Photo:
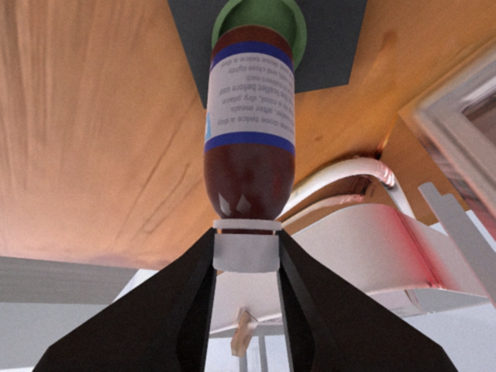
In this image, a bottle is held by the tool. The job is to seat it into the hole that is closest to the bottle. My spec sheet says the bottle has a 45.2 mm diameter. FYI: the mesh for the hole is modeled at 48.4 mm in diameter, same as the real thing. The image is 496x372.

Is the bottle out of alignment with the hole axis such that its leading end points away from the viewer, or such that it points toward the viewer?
toward
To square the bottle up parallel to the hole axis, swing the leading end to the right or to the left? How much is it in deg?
left, 12°
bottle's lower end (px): (252, 56)
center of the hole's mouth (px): (259, 47)
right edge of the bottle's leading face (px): (291, 51)
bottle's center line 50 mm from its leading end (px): (249, 140)
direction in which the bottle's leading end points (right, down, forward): [0.03, -0.98, 0.22]
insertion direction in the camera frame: [-0.08, -0.80, 0.59]
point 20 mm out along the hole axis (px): (263, 64)
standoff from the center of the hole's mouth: 10.5 mm
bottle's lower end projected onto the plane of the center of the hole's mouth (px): (250, 48)
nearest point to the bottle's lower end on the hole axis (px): (261, 55)
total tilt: 25°
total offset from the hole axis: 5.1 mm
